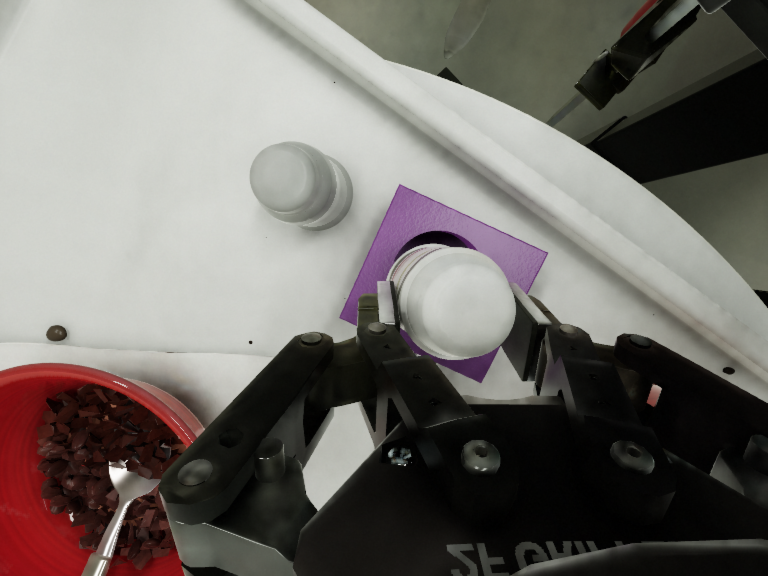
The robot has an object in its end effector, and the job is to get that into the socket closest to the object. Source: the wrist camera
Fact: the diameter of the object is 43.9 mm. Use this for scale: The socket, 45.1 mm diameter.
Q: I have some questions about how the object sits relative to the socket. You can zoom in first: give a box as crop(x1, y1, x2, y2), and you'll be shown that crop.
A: crop(310, 180, 520, 390)
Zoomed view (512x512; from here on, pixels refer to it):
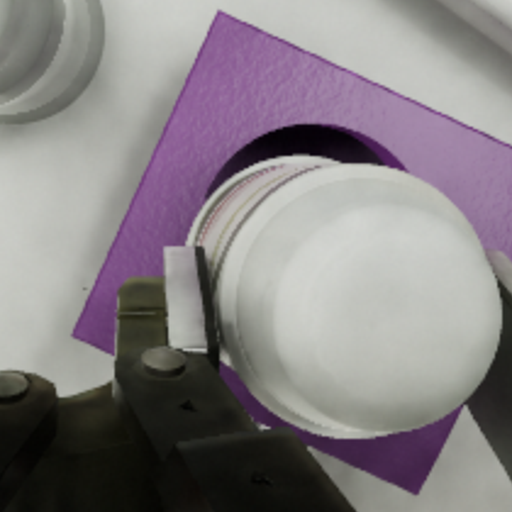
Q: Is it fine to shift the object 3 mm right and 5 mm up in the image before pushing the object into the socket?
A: Not yet. Swing the object's tail end 6° left and 3° down in the image, pivoting on its leading end. Then make that move, and push it straight in.
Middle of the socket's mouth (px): [312, 239]
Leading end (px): [297, 272]
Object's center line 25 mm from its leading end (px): [322, 285]
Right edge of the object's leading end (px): [411, 271]
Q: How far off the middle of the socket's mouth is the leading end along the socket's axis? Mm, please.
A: Unclear from nearly end-on: probably 0 to 20 mm. A look from the side would settle it.
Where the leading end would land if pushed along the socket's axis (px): [295, 267]
